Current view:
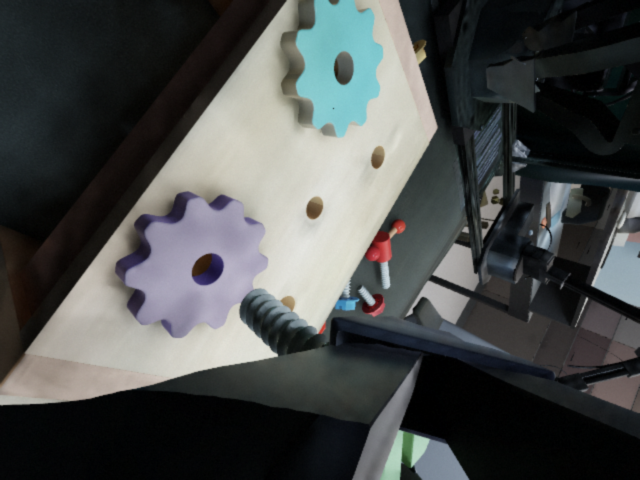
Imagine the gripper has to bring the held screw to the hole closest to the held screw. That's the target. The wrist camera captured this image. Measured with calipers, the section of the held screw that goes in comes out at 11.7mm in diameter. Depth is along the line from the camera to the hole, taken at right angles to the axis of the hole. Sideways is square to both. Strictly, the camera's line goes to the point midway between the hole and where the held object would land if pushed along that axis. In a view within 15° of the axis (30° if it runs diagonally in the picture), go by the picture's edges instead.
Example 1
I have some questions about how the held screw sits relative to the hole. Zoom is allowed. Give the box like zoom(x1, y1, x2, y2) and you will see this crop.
zoom(170, 210, 370, 410)
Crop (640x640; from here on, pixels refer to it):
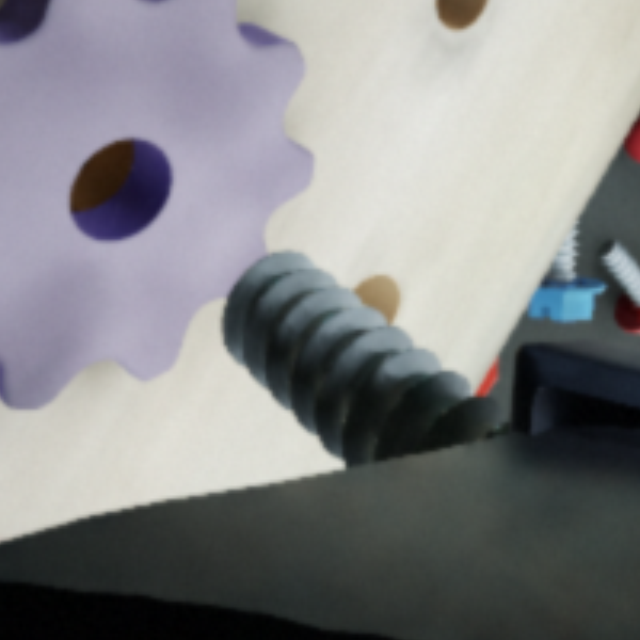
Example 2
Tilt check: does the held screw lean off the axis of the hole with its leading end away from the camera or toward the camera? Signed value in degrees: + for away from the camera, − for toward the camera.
+4
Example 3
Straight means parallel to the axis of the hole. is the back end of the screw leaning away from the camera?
no
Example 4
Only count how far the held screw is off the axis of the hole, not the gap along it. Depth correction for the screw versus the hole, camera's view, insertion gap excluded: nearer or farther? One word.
nearer
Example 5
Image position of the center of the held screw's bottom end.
[267, 295]
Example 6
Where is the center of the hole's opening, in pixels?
[123, 190]
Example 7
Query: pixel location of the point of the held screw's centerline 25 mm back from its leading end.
[422, 428]
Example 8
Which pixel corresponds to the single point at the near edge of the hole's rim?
[85, 163]
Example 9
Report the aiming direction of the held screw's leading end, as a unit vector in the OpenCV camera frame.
[-0.65, -0.30, 0.70]
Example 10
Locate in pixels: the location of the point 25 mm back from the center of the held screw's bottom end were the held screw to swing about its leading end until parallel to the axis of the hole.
[442, 424]
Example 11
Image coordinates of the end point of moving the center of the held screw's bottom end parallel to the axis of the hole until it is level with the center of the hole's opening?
[142, 203]
